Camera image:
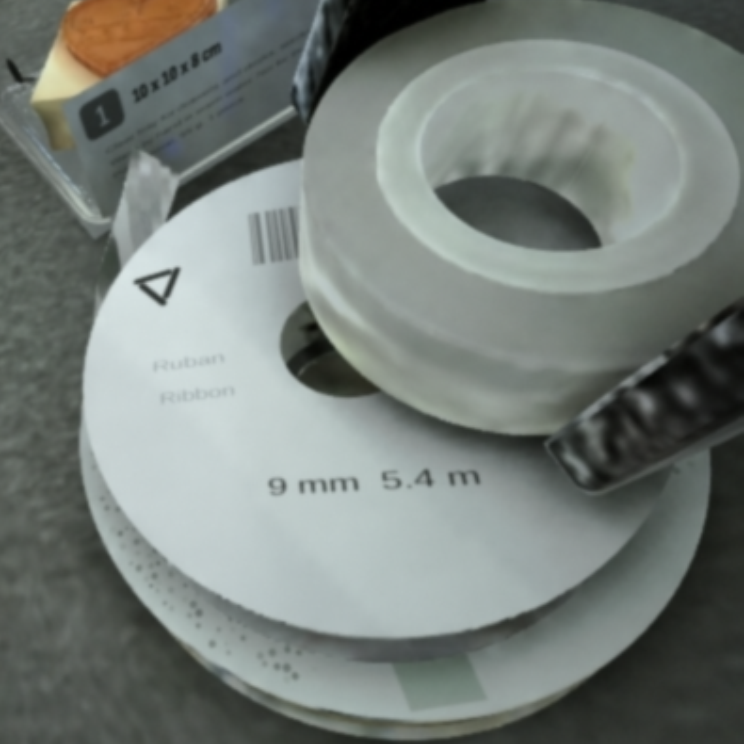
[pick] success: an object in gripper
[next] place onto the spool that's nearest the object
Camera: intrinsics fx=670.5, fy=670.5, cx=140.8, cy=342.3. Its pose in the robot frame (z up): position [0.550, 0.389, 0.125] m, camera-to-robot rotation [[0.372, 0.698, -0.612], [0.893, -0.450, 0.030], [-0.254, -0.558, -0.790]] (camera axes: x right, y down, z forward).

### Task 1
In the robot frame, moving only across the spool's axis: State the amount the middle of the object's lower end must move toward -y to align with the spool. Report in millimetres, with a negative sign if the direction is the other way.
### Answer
22
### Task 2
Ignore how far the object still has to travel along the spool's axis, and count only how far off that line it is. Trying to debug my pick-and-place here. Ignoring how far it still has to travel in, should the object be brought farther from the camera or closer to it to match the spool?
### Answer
Closer
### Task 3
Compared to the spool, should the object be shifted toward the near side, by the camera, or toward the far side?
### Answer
Toward the near side, 13 mm.
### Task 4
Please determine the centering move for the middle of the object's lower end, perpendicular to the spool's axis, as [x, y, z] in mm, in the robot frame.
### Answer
[-1.8, -21.8, 0.0]
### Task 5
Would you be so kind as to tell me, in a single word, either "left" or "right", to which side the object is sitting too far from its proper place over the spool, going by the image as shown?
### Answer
right
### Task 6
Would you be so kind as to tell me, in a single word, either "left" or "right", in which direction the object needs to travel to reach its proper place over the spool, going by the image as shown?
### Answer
left
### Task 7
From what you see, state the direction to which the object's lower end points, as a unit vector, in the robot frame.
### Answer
[-0.16, -0.01, -0.99]
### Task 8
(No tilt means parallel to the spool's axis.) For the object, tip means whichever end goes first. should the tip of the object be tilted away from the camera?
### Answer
no
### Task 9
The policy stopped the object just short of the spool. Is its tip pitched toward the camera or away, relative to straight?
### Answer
Its tip is pitched away from the camera.
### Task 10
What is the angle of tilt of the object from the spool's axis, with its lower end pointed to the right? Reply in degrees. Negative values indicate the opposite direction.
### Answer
-6
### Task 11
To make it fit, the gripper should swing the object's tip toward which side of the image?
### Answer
Right
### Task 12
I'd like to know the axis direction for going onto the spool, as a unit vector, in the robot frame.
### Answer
[0.00, 0.00, -1.00]
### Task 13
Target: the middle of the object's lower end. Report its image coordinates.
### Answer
[491, 246]
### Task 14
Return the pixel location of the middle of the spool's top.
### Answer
[346, 339]
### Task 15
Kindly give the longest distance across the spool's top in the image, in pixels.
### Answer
605 px
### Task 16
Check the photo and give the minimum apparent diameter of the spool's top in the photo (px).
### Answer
484 px
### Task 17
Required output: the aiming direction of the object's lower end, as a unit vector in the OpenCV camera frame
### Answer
[0.18, 0.45, 0.88]
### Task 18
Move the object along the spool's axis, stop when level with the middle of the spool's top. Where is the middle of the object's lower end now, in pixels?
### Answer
[482, 281]
